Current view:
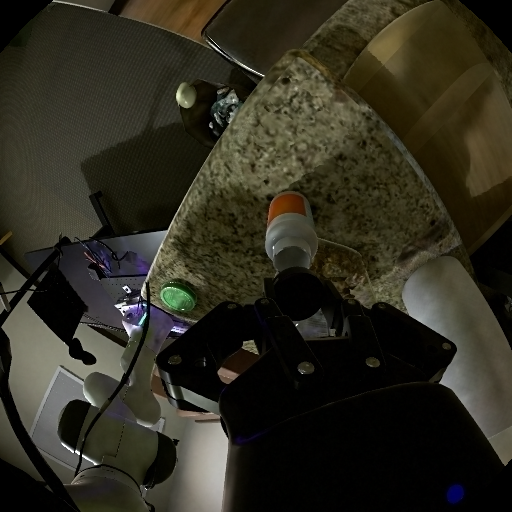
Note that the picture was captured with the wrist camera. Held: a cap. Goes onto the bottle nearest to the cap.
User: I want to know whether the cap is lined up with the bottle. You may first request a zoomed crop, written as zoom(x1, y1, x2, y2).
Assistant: zoom(230, 230, 340, 340)
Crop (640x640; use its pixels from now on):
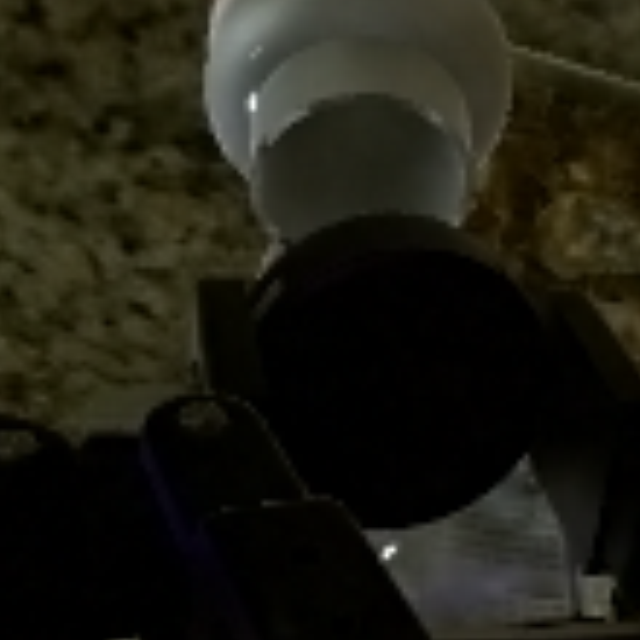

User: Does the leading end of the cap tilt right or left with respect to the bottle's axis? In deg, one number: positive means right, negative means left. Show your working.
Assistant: Leading end at [378, 350]
10 mm back along its center line: [393, 385]
If it were straight, that would be at [379, 407]
The difference has a component of 14.0 px right
At about 7.85 px/mm, that's 14.0 / 7.85 = 1.8 mm
Its tail end leans asin(1.8 / 10) = 10° that way, so its leading end points left
Answer: -10

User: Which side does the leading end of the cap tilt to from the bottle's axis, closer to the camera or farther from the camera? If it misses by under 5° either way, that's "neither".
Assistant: Farther
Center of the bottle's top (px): [362, 186]
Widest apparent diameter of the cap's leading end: 299 px
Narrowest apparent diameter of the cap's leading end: 259 px
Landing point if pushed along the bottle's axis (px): [374, 203]
